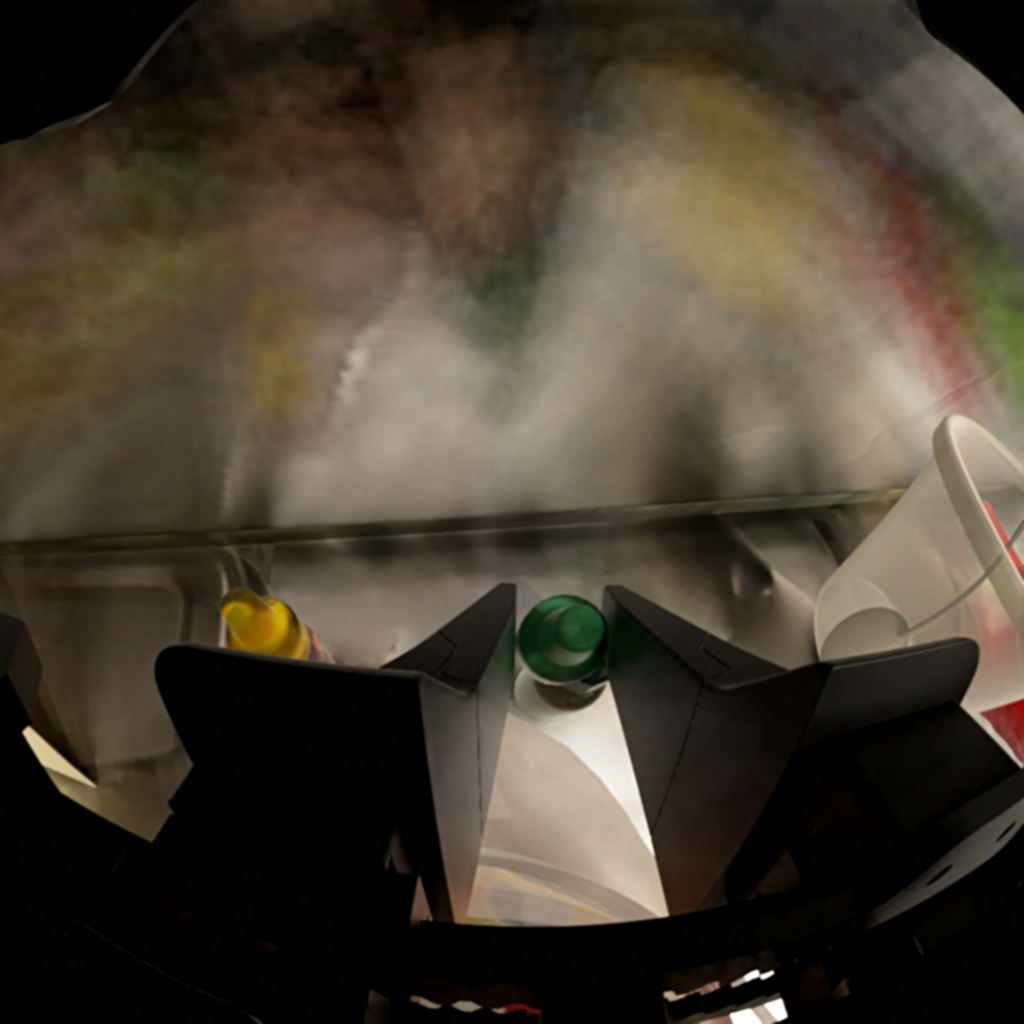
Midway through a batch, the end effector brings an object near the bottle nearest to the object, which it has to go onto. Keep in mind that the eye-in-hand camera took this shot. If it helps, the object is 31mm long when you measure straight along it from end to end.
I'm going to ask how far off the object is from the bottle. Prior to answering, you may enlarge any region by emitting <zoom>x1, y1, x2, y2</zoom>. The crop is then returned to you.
<zoom>420, 520, 690, 790</zoom>
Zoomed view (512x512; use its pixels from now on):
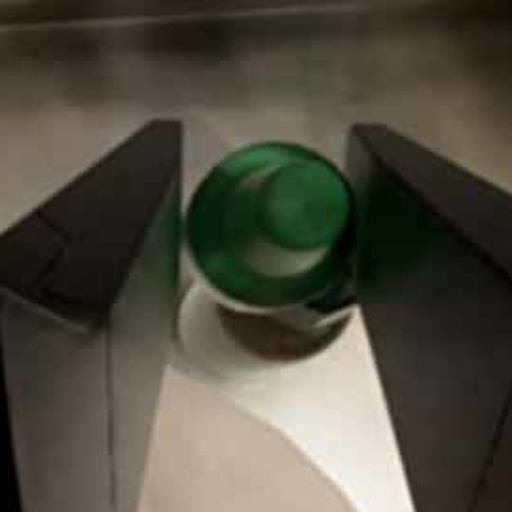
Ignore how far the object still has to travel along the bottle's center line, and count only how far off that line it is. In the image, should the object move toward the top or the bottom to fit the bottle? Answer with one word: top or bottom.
bottom
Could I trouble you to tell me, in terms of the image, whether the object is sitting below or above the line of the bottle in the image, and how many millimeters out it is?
Above, 1.1 mm
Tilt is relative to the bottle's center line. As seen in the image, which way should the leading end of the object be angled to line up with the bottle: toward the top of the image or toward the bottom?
bottom
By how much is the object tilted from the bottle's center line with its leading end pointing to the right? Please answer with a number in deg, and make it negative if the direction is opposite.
8
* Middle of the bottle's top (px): [325, 259]
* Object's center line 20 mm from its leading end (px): [276, 214]
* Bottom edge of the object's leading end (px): [261, 314]
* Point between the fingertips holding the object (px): [255, 162]
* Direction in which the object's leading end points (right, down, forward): [0.01, 0.38, 0.92]
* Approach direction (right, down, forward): [-0.13, 0.55, 0.83]
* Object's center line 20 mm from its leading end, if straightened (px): [301, 179]
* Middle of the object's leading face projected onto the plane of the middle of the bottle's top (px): [247, 250]
